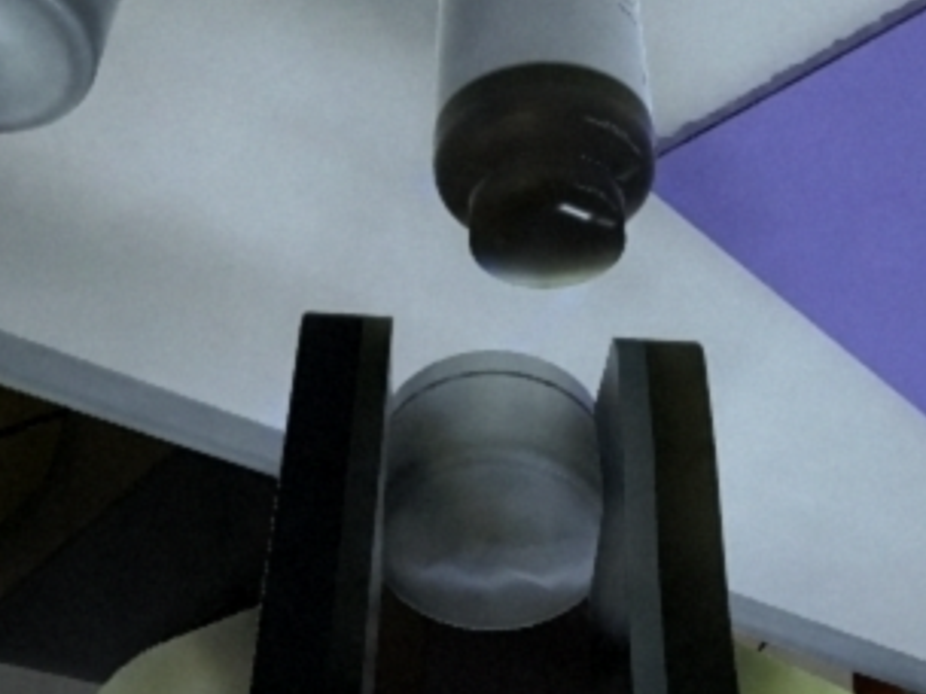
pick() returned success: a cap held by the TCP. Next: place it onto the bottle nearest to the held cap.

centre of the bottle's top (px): (547, 243)
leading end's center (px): (491, 439)
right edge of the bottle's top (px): (626, 241)
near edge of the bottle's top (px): (547, 192)
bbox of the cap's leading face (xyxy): [378, 347, 605, 524]
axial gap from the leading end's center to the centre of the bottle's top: 19.4 mm
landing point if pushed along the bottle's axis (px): (491, 272)
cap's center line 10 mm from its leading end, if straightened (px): (492, 541)

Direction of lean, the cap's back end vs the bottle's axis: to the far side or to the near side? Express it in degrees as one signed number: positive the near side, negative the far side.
21

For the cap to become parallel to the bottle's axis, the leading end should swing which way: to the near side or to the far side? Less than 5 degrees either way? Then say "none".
near side

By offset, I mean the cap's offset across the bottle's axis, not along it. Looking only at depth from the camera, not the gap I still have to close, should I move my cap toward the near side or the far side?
Toward the near side.

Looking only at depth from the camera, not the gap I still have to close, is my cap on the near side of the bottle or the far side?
It's on the far side.

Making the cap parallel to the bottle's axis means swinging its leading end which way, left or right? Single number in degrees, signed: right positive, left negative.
1

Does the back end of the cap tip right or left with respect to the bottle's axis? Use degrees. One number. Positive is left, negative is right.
-1
